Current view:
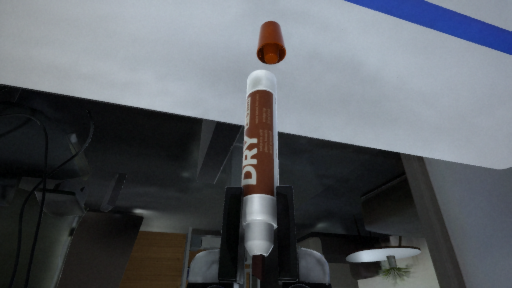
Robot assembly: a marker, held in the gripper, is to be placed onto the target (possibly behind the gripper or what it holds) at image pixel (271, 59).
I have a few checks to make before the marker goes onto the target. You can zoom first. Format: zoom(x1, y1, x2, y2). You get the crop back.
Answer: zoom(200, 30, 300, 130)
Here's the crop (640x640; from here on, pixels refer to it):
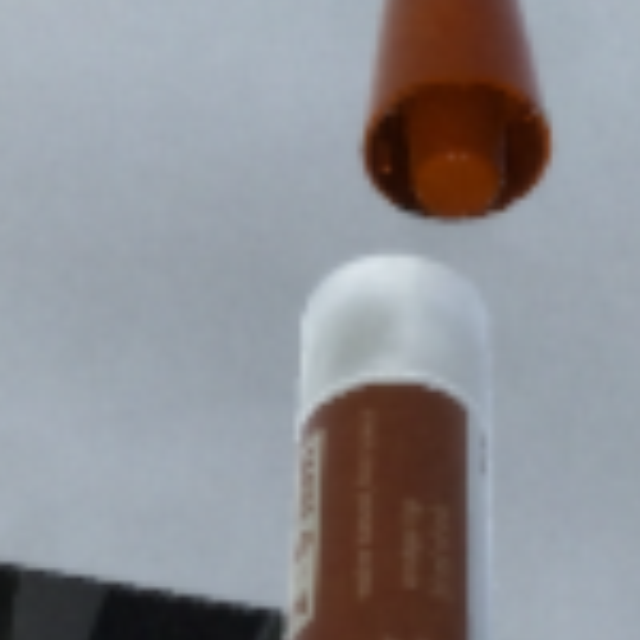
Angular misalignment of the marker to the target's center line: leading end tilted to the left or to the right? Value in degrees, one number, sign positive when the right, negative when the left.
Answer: 1
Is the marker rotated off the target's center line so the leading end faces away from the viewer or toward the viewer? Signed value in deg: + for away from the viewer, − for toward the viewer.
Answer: 6
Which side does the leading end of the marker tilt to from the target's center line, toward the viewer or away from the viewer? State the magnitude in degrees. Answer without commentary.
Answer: away, 6°
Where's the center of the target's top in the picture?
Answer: (457, 189)
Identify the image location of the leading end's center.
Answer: (395, 324)
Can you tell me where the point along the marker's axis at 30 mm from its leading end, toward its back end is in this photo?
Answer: (391, 558)
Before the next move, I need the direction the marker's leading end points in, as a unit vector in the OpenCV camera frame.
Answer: [0.02, -0.81, 0.59]
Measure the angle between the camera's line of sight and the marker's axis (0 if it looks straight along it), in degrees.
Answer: 41°
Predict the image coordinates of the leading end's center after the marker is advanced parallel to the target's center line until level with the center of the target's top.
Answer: (393, 207)
